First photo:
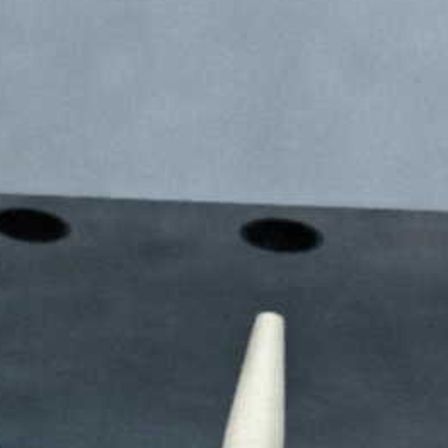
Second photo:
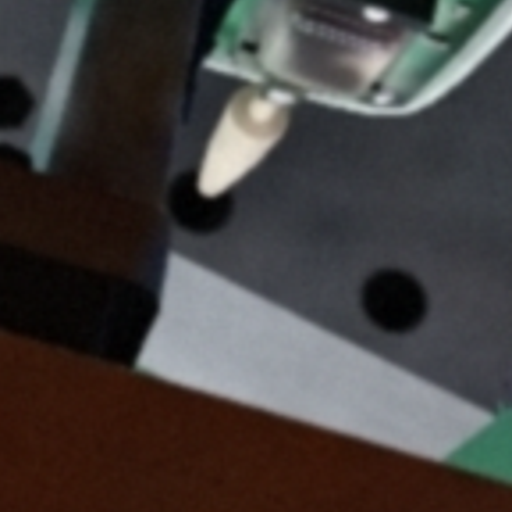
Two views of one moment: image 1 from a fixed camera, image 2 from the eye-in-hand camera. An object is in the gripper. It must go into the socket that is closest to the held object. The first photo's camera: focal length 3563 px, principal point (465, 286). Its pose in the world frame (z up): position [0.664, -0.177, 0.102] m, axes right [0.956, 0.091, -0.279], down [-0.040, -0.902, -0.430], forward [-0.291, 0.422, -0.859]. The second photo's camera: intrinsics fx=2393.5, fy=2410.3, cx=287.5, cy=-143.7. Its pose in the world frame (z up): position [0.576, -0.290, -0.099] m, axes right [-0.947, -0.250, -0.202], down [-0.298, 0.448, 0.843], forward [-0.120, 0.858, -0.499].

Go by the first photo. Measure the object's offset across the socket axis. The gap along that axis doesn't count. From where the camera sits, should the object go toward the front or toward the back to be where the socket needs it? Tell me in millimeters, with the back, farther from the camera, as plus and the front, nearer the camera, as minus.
+2.0 mm

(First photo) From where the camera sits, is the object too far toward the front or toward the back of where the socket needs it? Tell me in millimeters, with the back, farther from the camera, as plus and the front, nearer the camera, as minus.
-2.0 mm

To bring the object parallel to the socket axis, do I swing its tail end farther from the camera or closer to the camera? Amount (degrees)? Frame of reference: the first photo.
0°
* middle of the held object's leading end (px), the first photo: (270, 318)
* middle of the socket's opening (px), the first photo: (281, 235)
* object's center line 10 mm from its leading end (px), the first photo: (258, 407)
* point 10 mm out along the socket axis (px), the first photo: (270, 323)
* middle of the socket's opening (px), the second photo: (199, 201)
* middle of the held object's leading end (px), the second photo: (209, 185)
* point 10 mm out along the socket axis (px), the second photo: (217, 174)
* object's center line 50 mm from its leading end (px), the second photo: (322, 20)
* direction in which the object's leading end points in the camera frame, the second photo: [-0.25, 0.45, 0.86]
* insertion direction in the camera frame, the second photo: [-0.25, 0.45, 0.86]
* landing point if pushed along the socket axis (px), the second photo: (190, 214)
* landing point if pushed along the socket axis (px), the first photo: (281, 227)
